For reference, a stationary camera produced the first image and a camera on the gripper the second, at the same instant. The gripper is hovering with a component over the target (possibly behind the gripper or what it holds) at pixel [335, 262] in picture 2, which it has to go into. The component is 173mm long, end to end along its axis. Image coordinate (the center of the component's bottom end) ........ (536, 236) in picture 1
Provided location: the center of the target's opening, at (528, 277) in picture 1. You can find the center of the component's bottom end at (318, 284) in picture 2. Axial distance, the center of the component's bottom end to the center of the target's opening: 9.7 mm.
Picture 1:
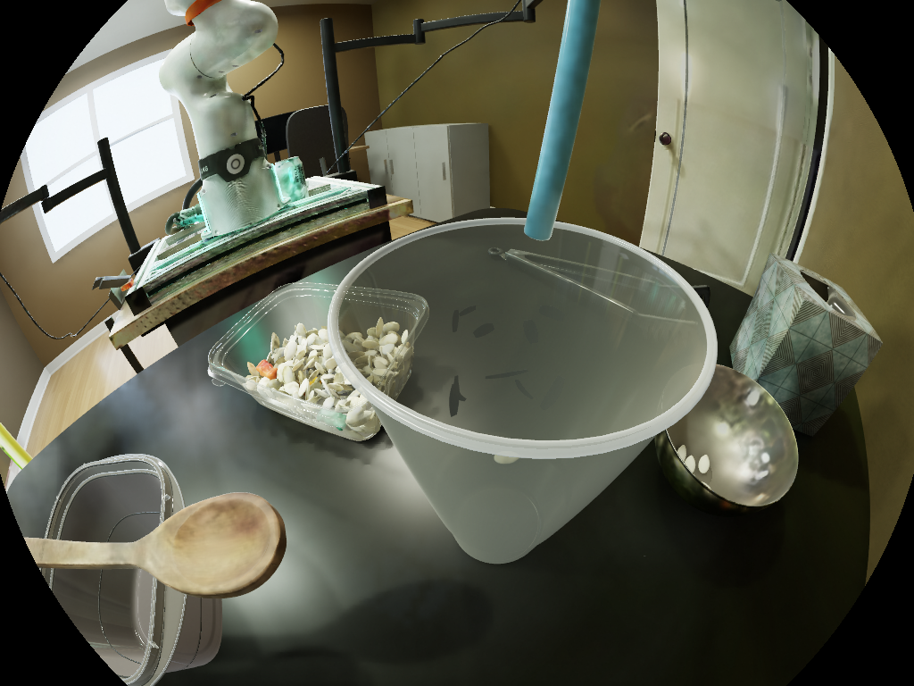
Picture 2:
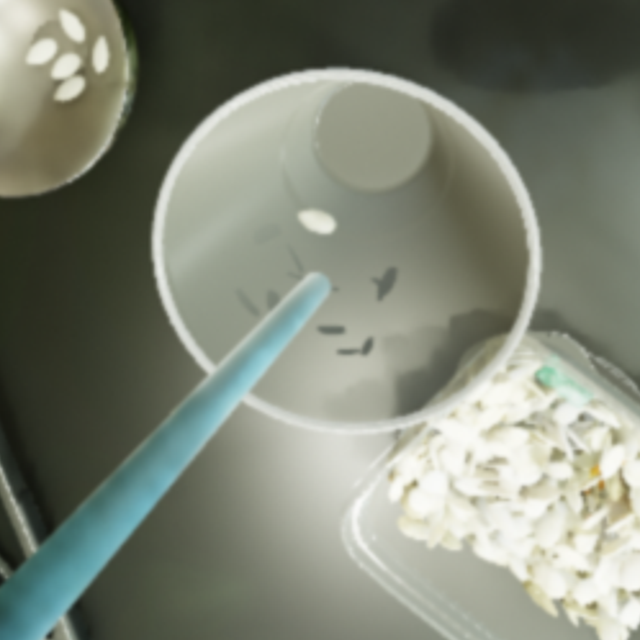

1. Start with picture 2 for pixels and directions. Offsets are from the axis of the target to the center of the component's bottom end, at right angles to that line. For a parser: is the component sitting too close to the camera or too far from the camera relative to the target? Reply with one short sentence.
It is too far from the camera.

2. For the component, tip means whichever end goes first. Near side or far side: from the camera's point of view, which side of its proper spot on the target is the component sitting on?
Far side

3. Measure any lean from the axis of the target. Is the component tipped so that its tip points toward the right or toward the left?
Its tip points toward the right.

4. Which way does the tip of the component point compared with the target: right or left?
Right

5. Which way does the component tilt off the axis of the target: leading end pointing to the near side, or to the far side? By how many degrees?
far side, 2 degrees
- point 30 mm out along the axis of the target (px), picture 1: (533, 155)
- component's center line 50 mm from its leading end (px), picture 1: (579, 34)
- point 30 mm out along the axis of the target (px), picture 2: (320, 312)
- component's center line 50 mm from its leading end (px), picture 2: (241, 369)
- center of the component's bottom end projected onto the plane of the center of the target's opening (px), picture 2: (322, 270)
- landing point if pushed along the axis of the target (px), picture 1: (534, 271)

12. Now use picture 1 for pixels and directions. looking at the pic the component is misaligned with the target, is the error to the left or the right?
to the right

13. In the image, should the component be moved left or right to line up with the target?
Left

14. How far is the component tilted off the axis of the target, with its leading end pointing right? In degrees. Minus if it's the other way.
-10

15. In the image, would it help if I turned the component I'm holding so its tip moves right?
Yes
